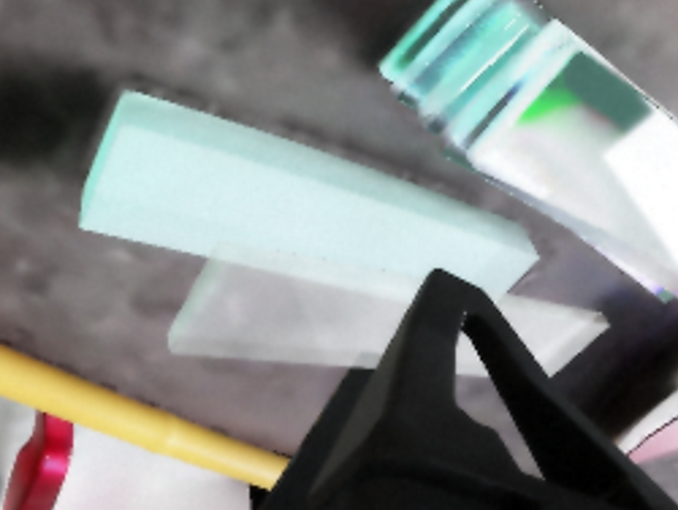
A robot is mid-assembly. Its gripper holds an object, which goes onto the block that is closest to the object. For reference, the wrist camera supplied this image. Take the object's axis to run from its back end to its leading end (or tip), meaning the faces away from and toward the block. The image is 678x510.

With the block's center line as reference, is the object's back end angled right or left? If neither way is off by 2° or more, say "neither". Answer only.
right
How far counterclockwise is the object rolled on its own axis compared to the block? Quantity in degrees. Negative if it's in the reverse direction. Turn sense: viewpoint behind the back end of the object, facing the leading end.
0
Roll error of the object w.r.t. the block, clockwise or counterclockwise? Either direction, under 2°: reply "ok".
ok
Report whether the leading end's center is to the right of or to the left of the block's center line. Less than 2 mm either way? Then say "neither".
right
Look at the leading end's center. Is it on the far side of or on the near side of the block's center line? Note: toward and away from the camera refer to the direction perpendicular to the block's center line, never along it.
far side
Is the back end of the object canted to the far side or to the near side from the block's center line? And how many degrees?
far side, 5°
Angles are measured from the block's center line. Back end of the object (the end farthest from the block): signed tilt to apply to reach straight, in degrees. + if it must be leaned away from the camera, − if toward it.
-5°
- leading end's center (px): (422, 320)
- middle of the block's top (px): (335, 240)
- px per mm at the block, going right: 4.0
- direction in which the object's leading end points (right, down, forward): [-0.36, -0.81, 0.47]
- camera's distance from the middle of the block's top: 17.4 cm
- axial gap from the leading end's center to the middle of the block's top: 24.2 mm
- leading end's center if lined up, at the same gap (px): (357, 314)
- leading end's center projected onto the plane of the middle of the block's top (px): (396, 250)
